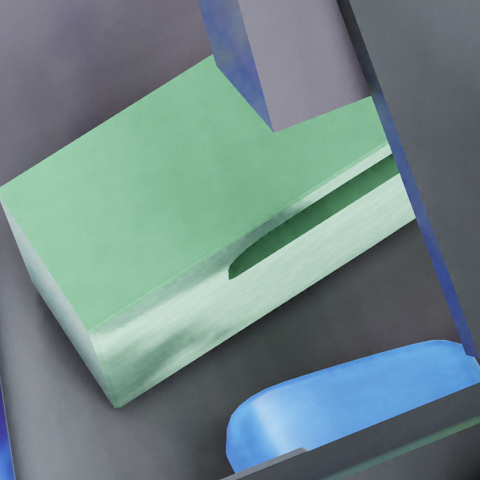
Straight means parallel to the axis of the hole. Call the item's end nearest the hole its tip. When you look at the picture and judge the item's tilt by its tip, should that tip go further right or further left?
The tip should go further left.

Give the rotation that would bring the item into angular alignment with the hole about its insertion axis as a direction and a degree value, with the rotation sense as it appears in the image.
anticlockwise 16 deg

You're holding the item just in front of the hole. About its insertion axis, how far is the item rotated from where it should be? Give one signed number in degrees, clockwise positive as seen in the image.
+16°

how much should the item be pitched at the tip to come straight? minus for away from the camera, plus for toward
+26°

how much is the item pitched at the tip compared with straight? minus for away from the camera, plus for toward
-26°

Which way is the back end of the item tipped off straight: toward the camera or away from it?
The back end is tipped toward the camera.

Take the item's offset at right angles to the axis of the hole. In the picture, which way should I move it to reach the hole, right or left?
right

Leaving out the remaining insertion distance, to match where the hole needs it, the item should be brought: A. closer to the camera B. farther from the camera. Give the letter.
B

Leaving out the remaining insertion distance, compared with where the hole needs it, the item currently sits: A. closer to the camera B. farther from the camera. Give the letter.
A
